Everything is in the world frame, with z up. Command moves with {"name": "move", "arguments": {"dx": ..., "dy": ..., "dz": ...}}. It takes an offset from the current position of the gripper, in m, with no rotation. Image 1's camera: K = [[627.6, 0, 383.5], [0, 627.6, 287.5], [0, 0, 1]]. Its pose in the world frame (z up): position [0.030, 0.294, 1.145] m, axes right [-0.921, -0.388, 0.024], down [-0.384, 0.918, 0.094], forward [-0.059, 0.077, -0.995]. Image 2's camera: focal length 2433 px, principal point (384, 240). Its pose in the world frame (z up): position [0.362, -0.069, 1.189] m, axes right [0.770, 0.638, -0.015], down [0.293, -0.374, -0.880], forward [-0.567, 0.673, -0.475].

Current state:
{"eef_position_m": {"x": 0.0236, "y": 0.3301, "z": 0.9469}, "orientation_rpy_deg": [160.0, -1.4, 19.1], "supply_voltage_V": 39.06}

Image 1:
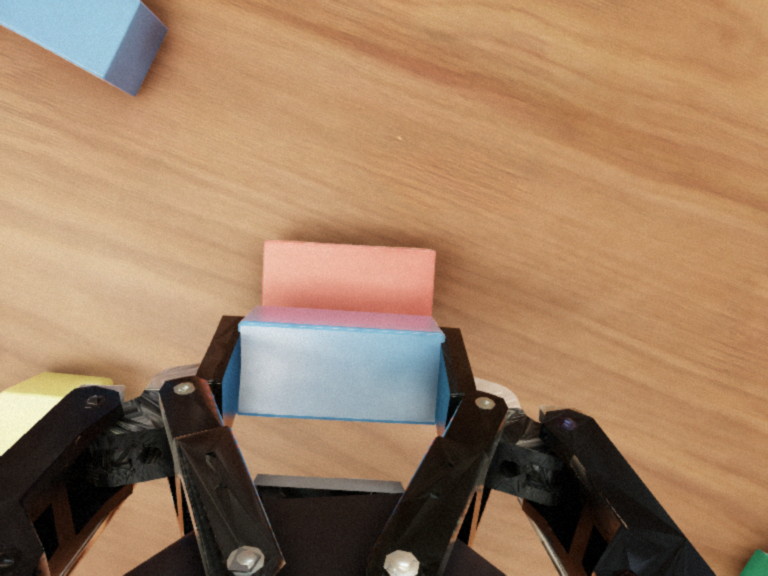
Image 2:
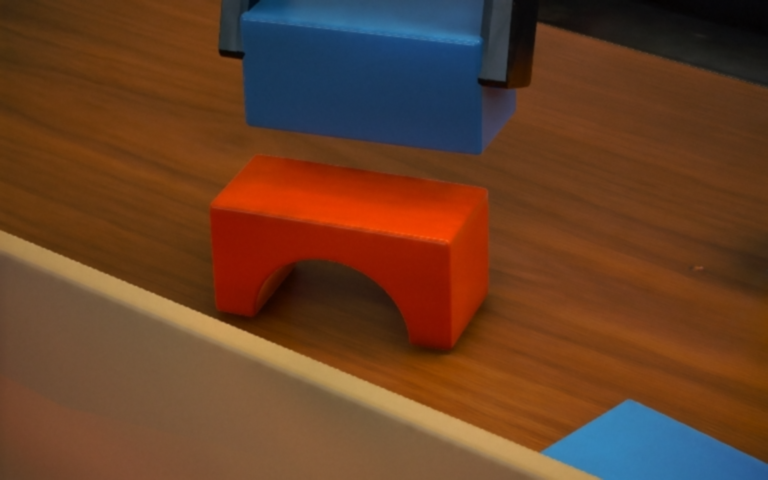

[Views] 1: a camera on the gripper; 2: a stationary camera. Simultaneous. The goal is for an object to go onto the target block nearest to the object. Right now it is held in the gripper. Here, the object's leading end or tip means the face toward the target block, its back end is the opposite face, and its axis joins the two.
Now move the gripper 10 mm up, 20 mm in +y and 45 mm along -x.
{"name": "move", "arguments": {"dx": -0.0450, "dy": 0.0200, "dz": 0.0100}}
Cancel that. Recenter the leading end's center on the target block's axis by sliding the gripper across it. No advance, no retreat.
{"name": "move", "arguments": {"dx": 0.0065, "dy": -0.0197, "dz": 0.0000}}
